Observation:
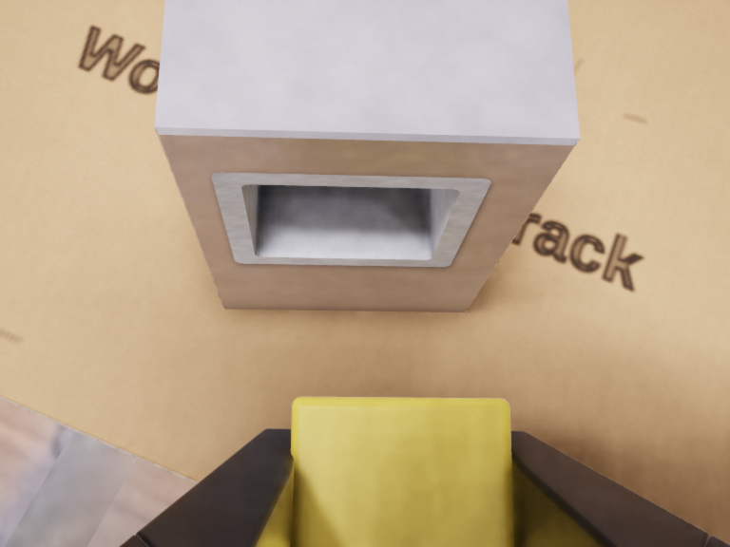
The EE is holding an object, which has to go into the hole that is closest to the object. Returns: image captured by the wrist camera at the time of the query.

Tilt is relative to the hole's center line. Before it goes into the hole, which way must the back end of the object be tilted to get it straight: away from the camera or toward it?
The back end must be tilted 5° toward the camera.

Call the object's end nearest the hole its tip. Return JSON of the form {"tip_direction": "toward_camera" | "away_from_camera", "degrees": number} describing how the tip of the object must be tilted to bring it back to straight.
{"tip_direction": "away_from_camera", "degrees": 5}

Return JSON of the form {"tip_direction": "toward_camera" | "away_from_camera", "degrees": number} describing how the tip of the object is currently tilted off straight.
{"tip_direction": "toward_camera", "degrees": 5}

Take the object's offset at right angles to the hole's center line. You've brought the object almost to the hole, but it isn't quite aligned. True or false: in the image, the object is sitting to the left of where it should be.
False

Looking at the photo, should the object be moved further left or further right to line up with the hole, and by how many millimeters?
Further left, 6 mm

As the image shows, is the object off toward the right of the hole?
Yes
